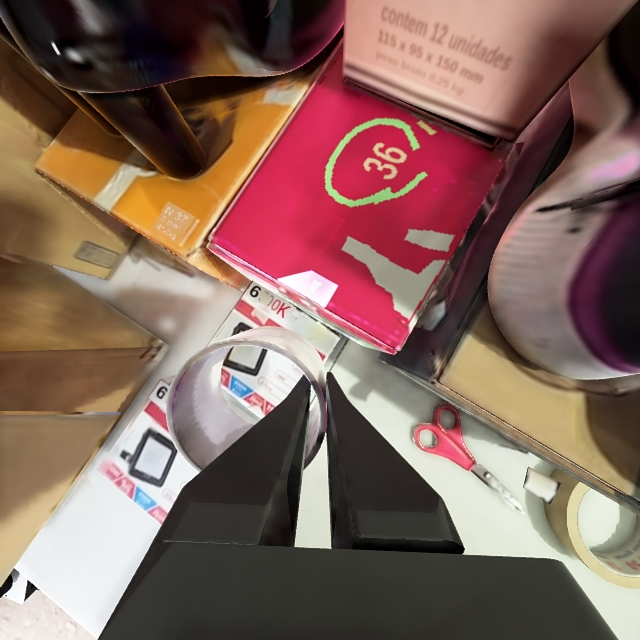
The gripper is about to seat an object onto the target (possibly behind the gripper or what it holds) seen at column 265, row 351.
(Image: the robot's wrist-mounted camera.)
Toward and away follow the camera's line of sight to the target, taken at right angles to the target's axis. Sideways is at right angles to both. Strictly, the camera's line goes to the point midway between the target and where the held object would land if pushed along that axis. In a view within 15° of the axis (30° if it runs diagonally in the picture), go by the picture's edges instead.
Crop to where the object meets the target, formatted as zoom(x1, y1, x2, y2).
zoom(100, 190, 490, 580)
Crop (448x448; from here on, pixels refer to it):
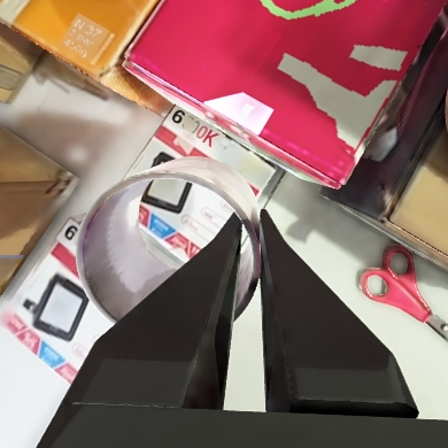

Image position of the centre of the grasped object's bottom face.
[196, 218]

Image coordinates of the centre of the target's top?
[190, 185]

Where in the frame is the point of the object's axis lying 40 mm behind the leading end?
[171, 257]

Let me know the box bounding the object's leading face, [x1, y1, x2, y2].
[133, 156, 259, 277]

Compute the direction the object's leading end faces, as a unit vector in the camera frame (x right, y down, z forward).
[0.02, -0.10, 0.99]

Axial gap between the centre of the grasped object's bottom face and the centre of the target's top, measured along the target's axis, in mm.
Can't tell exactly from this far: probably 30 to 50 mm. A closer look would help.

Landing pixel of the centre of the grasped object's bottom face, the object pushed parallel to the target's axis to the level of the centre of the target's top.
[212, 207]

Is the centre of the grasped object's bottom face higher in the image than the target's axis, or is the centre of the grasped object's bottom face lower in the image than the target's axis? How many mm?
Lower, 23.4 mm

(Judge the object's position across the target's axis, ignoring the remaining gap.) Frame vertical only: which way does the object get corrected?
Toward the top

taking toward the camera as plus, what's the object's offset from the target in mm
+10.9 mm

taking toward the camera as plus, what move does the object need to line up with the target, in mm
-10.9 mm
